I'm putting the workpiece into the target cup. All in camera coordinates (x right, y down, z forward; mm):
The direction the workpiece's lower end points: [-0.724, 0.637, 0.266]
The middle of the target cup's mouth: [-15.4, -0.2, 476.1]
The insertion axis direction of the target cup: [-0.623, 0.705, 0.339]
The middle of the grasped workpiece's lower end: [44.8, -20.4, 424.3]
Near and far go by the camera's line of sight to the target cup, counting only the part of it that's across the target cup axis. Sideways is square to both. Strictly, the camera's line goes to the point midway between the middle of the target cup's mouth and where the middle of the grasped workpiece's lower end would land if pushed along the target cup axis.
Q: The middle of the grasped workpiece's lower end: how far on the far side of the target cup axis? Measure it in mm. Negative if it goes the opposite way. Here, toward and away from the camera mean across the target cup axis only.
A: -29.7
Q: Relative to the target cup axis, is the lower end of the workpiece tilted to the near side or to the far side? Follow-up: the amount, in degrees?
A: near side, 4°
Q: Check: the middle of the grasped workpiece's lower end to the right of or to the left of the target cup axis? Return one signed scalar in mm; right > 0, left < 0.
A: 32.0
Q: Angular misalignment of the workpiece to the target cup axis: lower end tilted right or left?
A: left
